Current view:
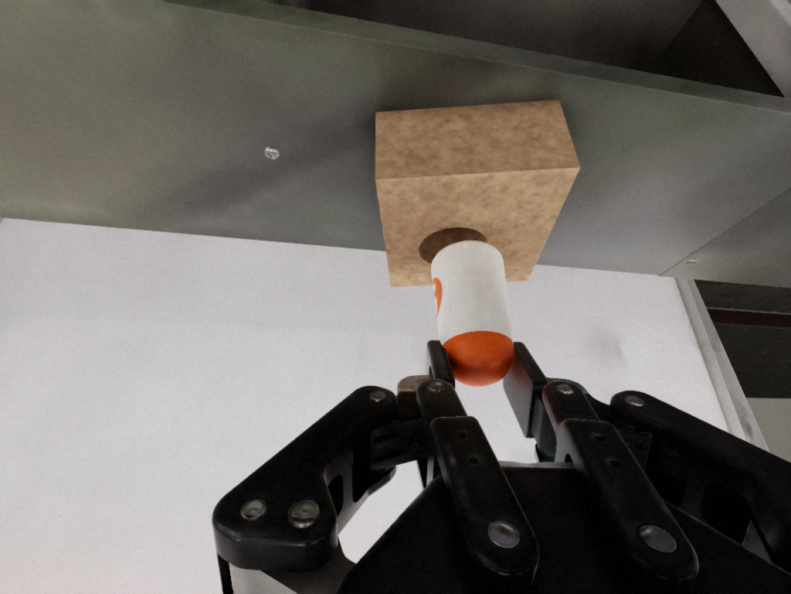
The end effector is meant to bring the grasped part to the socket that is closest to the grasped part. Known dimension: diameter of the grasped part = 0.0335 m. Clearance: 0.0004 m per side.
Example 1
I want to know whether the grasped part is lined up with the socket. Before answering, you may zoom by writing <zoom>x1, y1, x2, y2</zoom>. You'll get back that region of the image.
<zoom>360, 210, 660, 510</zoom>
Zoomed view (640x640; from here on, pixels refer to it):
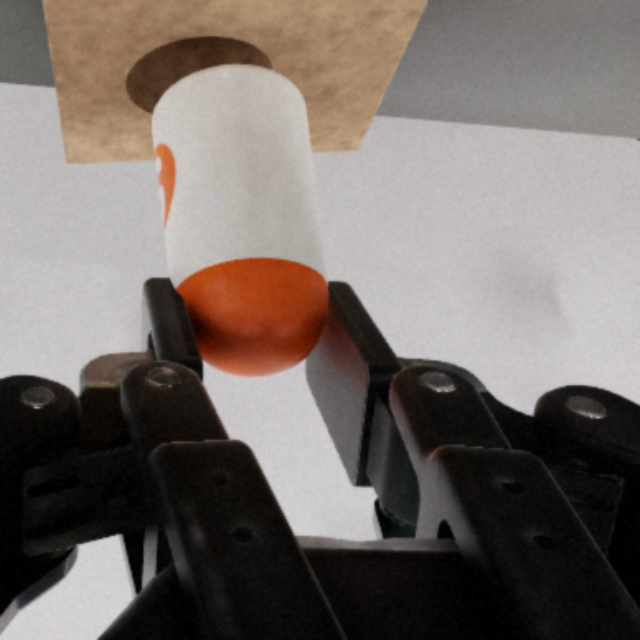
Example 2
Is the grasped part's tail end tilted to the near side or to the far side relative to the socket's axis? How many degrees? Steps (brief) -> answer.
Leading end at (226, 111)
50 mm back along its center line: (251, 314)
If it were straight, that would be at (252, 329)
The difference has a component of 12.3 px to the near side
At about 1.64 px/mm, that's 12.3 / 1.64 = 7.5 mm
Its tail end leans asin(7.5 / 50) = 9° that way, so its leading end points to the far side
Answer: near side, 9°
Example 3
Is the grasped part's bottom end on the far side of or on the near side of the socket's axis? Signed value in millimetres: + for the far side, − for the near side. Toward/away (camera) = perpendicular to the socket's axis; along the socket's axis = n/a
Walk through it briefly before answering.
Leading end at (226, 111), socket at (198, 81)
Gap along the axis ≈ 12.7 mm
Pushed straight in, it lands at (221, 64)
Its miss has a component of 14.3 px to the near side
Scale that way ≈ 2.45 px/mm
Offset = 14.3 / 2.45 = 5.8 mm
Answer: -5.8
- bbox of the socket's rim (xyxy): [125, 36, 272, 120]
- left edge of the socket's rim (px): (126, 90)
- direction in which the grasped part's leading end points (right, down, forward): [0.01, -0.81, 0.59]
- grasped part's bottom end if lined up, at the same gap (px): (203, 127)
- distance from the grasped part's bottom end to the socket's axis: 8.0 mm
